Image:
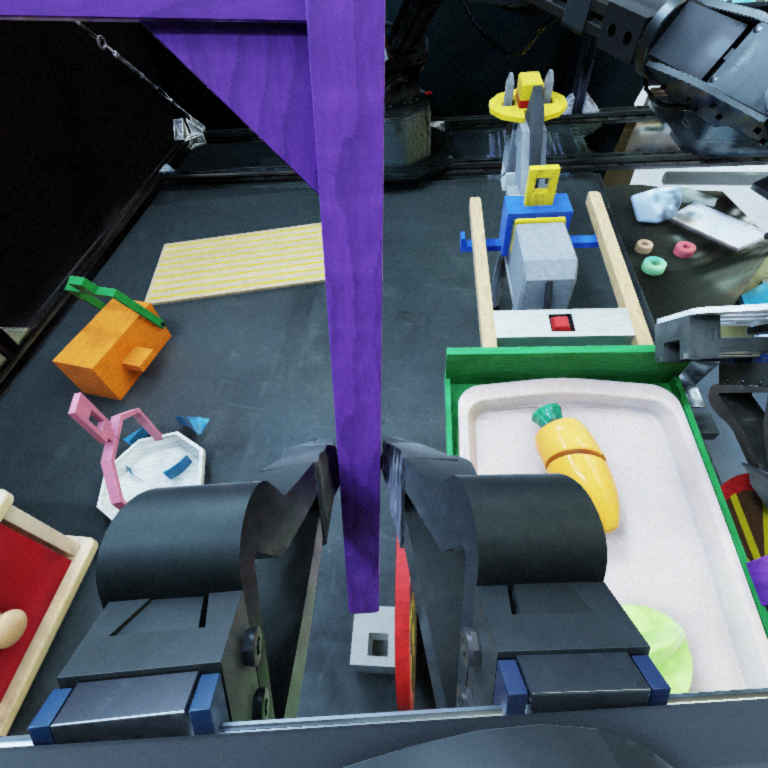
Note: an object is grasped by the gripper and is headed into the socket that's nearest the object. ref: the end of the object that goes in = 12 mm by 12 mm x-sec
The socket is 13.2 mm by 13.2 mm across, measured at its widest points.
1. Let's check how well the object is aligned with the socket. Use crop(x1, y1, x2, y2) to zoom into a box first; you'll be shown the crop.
crop(270, 550, 460, 740)
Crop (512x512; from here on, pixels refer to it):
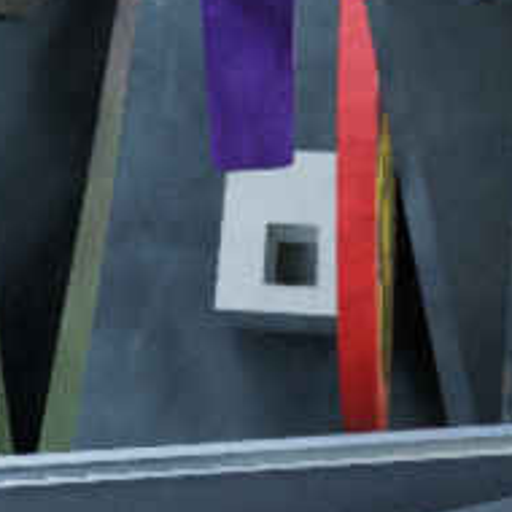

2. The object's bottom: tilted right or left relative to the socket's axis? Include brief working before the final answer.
Bottom at (252, 141)
30 mm back along its center line: (249, 30)
If it were straight, that would be at (226, 86)
The difference has a component of 20.1 px right
At about 7.3 px/mm, that's 20.1 / 7.3 = 2.8 mm
Its back end leans asin(2.8 / 30) = 5° that way, so its bottom points left
Answer: left

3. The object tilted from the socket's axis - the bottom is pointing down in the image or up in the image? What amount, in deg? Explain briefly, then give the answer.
Bottom at (252, 141)
30 mm back along its center line: (249, 30)
If it were straight, that would be at (226, 86)
The difference has a component of 57.4 px up in the image
At about 7.66 px/mm, that's 57.4 / 7.66 = 7.5 mm
Its back end leans asin(7.5 / 30) = 14° that way, so its bottom points down in the image
Answer: down, 14 deg

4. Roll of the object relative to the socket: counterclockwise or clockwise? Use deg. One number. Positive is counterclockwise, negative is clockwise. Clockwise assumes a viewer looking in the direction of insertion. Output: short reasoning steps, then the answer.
Across its bottom, its midline runs from (219, 143) to (285, 139)
Matched to the socket, that would run from (219, 138) to (285, 143)
So it's rolled about 8° counterclockwise
Answer: 8

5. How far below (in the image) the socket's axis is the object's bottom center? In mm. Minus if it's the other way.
5.5
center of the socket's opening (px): (291, 254)
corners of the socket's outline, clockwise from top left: (266, 222), (319, 225), (316, 287), (262, 284)
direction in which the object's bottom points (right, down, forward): [-0.01, 0.80, 0.60]

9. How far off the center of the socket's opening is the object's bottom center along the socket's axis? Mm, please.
Hard to tell from nearly end-on: roughly 124 to 159 mm. A side view would settle it.
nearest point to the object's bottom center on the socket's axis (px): (210, 103)
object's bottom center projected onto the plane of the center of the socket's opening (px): (319, 280)
